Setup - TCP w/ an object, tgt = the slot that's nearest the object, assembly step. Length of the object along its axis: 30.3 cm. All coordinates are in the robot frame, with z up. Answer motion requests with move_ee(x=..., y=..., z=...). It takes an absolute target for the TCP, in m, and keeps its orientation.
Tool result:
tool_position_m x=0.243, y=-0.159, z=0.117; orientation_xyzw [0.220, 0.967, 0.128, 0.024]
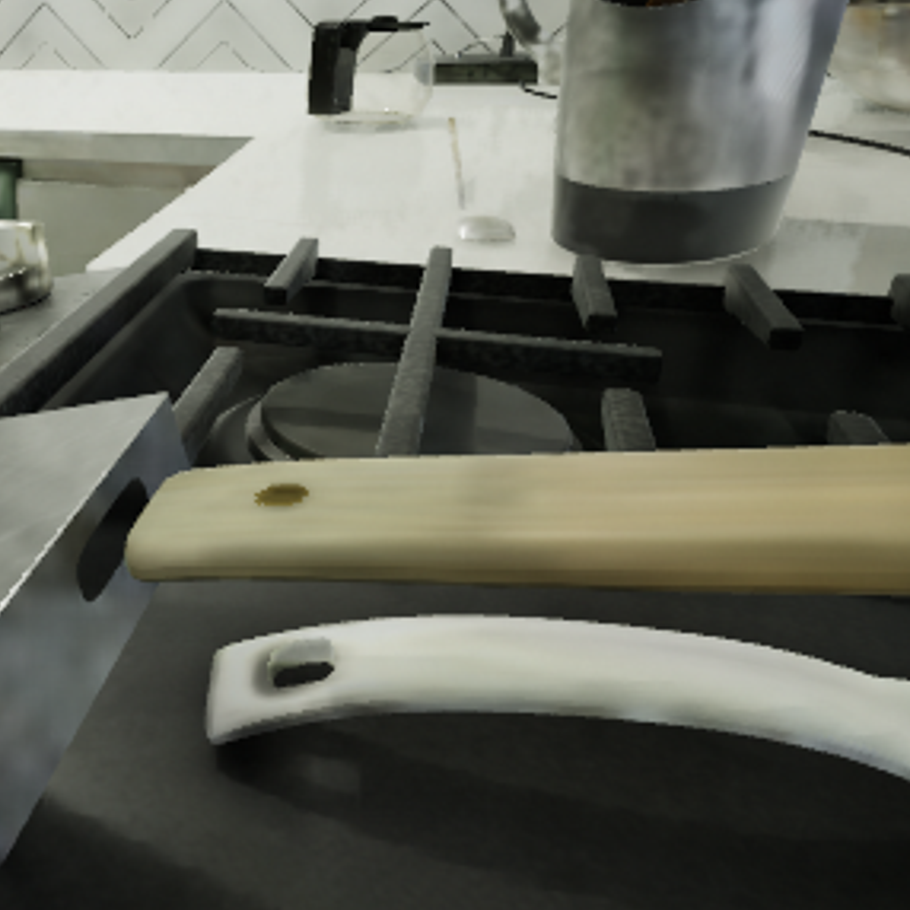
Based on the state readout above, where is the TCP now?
x=0.243, y=-0.159, z=0.117

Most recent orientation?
[0.220, 0.967, 0.128, 0.024]
